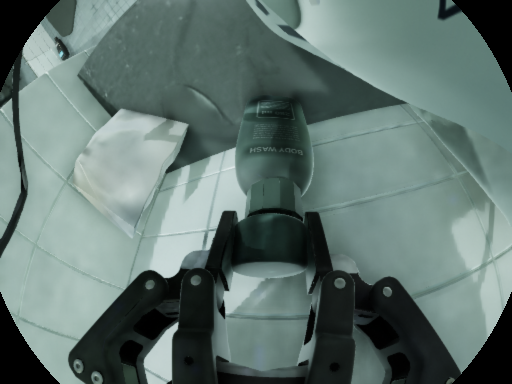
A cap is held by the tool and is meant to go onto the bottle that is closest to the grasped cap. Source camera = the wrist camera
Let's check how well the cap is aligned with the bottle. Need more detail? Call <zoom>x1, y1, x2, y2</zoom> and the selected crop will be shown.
<zoom>230, 180, 350, 300</zoom>
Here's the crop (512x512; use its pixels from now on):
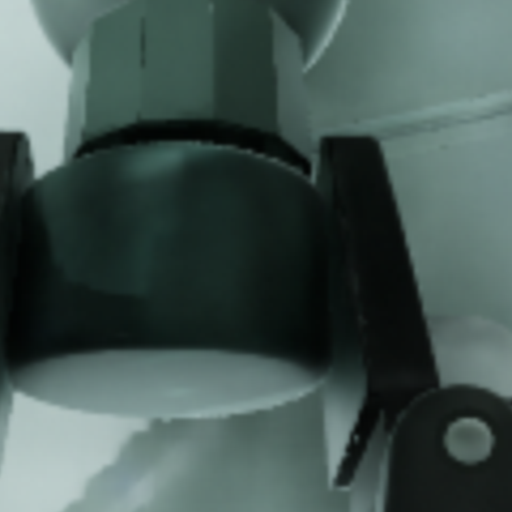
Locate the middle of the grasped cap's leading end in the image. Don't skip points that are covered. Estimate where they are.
(174, 208)
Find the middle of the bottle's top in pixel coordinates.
(187, 186)
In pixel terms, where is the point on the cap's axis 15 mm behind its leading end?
(171, 320)
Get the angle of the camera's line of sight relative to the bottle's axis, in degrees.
61.9
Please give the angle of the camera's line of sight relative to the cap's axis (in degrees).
62.9
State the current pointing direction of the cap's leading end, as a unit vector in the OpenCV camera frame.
[0.06, -0.79, 0.62]
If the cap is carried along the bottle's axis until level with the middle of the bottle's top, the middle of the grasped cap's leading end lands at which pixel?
(174, 177)
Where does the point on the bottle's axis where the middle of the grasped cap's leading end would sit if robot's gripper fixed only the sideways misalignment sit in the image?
(187, 216)
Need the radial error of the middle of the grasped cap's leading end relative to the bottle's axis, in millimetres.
3
